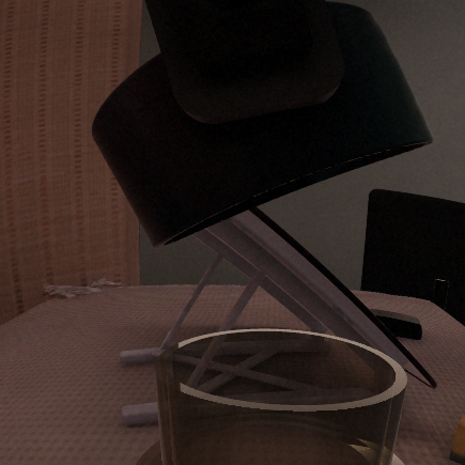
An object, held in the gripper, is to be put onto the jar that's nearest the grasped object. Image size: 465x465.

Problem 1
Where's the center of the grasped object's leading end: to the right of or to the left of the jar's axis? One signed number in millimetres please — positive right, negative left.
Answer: 0.4
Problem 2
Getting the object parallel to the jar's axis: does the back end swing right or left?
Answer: right
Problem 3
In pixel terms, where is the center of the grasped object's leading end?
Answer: [291, 188]
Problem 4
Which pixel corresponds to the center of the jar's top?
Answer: [281, 359]
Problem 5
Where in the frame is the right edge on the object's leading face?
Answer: [428, 144]
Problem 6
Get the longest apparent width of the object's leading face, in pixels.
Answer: 300 px
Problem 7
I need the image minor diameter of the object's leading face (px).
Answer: 16 px
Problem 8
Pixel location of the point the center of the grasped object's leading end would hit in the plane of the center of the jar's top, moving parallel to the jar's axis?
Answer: [283, 358]
